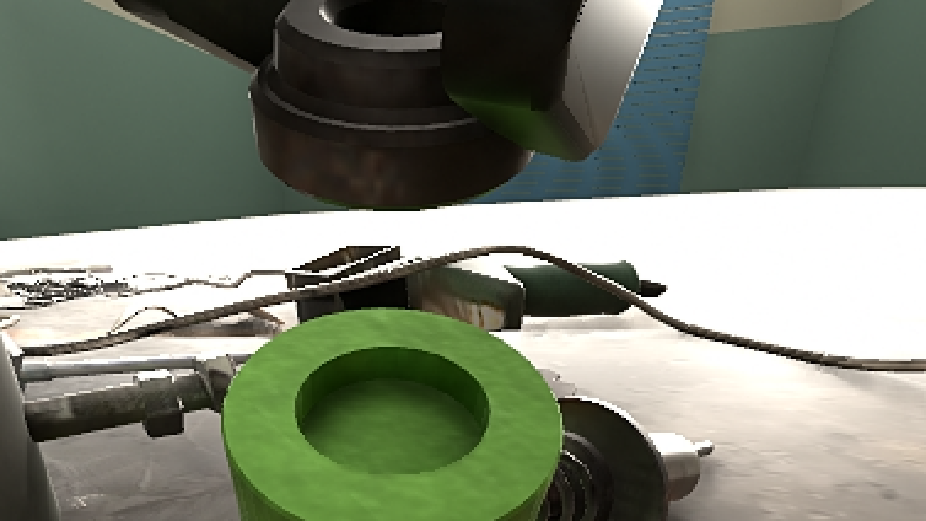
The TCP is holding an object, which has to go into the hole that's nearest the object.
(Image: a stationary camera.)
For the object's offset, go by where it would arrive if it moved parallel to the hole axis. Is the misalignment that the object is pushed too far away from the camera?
Yes
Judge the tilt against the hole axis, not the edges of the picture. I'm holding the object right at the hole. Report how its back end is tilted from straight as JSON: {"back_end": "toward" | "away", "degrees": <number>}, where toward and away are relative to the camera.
{"back_end": "toward", "degrees": 2.8}
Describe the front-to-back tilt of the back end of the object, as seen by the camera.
Leaning toward the camera
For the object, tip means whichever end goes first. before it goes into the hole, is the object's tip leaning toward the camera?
no
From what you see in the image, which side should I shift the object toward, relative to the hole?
The right
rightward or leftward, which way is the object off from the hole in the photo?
leftward
